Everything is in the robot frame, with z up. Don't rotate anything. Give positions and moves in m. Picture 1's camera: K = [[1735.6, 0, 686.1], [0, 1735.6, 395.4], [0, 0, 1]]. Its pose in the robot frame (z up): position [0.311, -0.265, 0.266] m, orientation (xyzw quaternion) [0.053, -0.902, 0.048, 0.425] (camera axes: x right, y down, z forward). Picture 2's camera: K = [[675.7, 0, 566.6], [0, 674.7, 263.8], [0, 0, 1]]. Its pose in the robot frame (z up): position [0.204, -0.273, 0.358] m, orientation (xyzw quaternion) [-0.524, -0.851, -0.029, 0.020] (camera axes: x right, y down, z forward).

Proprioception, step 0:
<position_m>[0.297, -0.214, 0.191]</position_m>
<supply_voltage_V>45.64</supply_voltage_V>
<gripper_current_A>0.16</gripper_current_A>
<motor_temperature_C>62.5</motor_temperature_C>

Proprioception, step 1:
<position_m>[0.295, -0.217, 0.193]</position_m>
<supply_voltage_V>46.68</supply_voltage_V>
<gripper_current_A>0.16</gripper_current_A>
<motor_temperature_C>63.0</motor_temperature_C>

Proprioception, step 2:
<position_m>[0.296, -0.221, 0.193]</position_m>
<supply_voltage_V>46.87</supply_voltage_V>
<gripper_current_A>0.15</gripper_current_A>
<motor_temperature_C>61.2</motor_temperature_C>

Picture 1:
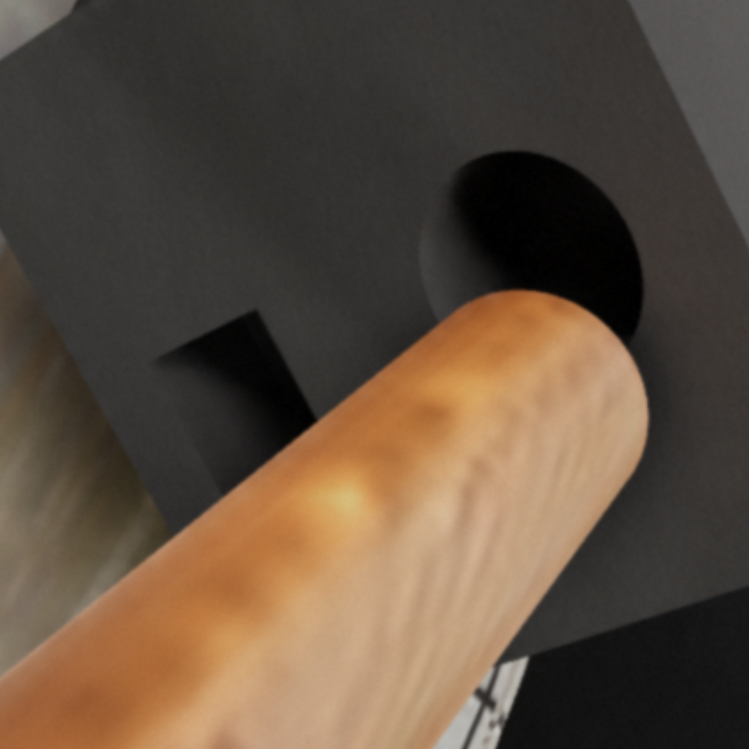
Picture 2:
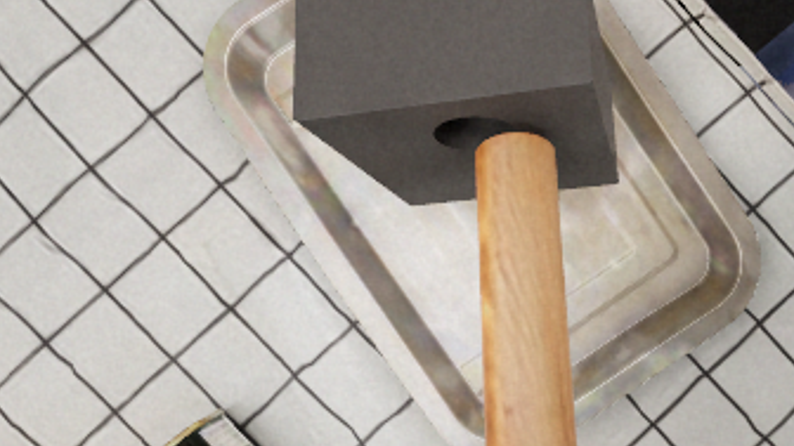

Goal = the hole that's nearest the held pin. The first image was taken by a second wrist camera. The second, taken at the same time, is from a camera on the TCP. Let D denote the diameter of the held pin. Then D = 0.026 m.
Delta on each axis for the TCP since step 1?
[0.001, -0.004, 0.000]
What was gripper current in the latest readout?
0.15 A
